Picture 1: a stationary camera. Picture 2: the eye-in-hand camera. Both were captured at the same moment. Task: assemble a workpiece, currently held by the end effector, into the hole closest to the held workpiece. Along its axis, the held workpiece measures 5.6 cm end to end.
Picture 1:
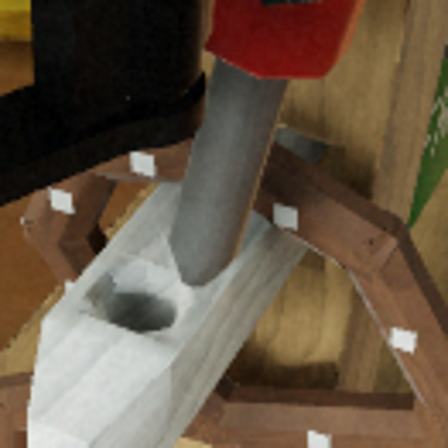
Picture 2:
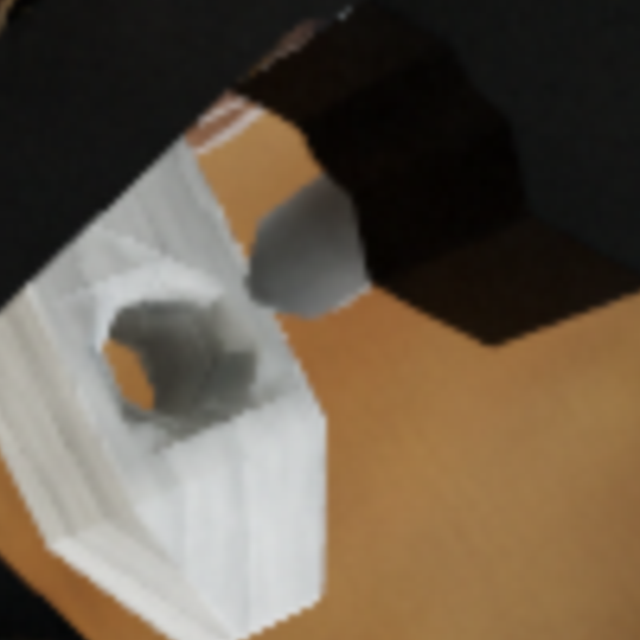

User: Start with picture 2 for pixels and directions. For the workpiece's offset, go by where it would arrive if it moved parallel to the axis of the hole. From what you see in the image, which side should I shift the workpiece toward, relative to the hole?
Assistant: The left
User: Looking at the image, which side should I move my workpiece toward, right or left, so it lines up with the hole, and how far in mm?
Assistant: Left, 3.4 mm
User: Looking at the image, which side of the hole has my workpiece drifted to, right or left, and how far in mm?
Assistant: Right, 3.4 mm
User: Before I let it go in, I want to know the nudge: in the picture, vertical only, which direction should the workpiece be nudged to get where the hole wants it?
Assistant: Down
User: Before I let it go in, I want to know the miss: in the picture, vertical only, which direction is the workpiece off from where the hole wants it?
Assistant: Up
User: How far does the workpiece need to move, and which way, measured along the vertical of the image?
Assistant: 3.2 mm toward the bottom
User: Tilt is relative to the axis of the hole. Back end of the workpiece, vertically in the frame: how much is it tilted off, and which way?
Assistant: 7°, up
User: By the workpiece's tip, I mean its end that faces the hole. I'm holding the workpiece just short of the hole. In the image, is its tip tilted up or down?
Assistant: Down
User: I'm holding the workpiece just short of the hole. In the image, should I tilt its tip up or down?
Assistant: Up
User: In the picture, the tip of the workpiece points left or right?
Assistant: left
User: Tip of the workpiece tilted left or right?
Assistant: Left
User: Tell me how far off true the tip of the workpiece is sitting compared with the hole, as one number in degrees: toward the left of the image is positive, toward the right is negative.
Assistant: 4°
